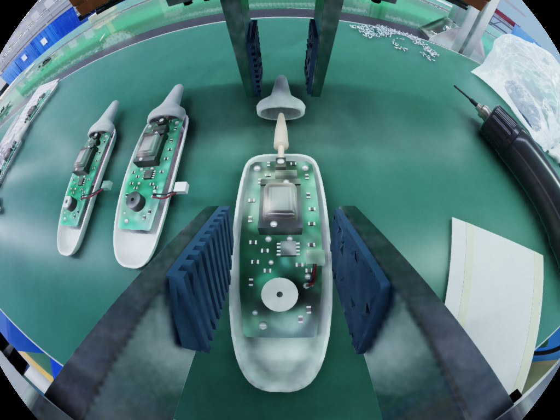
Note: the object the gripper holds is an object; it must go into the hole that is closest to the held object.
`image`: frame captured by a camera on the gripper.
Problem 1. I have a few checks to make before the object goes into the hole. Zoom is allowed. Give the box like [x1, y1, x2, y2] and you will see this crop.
[250, 70, 350, 170]
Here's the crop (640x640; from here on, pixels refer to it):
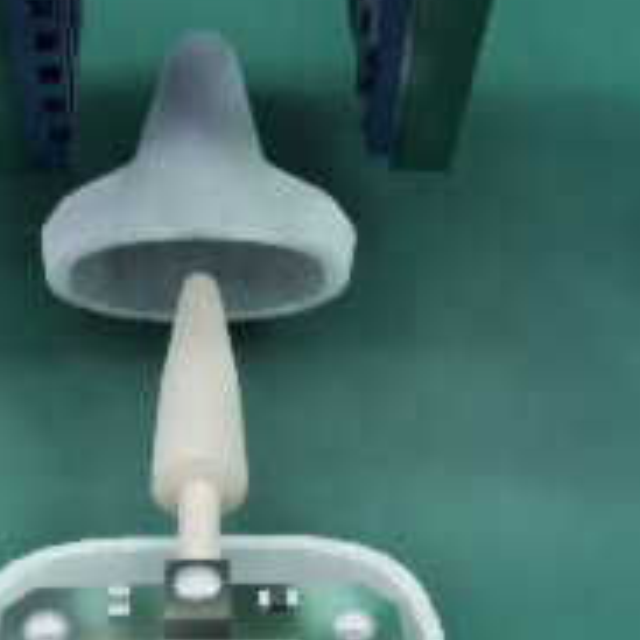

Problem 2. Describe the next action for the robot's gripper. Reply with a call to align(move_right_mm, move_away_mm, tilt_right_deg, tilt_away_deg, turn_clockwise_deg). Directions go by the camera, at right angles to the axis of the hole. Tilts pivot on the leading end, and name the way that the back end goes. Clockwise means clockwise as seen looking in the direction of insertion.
align(-0.3, 2.3, 0, 8, 0)

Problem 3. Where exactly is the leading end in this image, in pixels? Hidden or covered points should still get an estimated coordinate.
(200, 285)

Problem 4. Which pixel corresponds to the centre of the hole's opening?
(197, 276)

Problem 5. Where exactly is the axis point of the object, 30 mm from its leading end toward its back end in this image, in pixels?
(198, 545)

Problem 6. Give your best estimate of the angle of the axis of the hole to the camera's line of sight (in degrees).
44°

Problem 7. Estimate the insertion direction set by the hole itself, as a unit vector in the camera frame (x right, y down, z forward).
[0.01, -0.94, 0.35]

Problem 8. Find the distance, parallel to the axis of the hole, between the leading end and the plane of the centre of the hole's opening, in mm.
3 mm

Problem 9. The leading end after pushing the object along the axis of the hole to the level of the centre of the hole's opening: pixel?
(200, 257)
